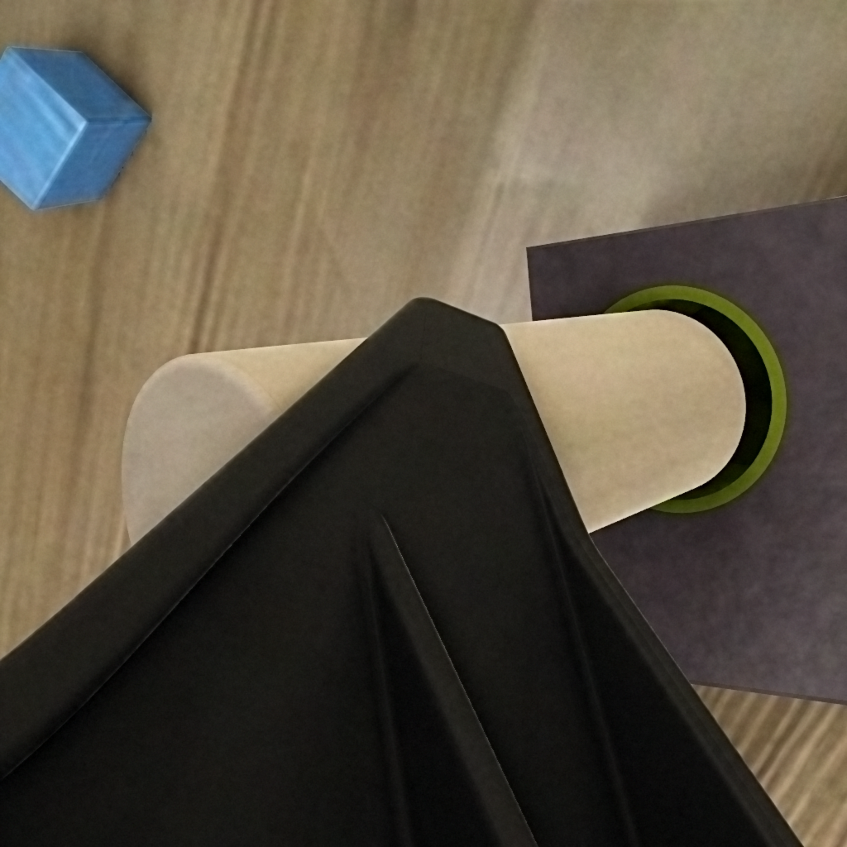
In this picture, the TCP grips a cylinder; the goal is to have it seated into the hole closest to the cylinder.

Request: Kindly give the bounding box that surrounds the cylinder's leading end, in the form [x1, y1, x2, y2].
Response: [580, 309, 748, 491]

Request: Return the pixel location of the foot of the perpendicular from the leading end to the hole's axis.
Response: (660, 403)

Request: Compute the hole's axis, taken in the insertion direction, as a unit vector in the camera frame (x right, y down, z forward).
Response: [0.58, -0.12, 0.81]

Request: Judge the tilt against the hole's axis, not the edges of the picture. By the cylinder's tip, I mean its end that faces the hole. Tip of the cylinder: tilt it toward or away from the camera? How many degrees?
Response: Away, 6°

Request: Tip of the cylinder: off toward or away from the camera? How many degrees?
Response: Toward, 6°

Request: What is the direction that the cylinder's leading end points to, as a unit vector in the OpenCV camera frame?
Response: [0.66, -0.14, 0.74]

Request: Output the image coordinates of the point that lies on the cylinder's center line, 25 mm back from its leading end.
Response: (576, 423)

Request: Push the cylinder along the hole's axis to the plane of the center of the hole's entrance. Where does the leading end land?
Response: (668, 399)

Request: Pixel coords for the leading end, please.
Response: (659, 401)

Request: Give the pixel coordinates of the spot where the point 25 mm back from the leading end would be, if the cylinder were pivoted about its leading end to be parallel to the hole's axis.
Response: (592, 419)

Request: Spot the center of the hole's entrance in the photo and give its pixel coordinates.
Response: (669, 400)

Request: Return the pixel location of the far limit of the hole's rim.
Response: (581, 424)
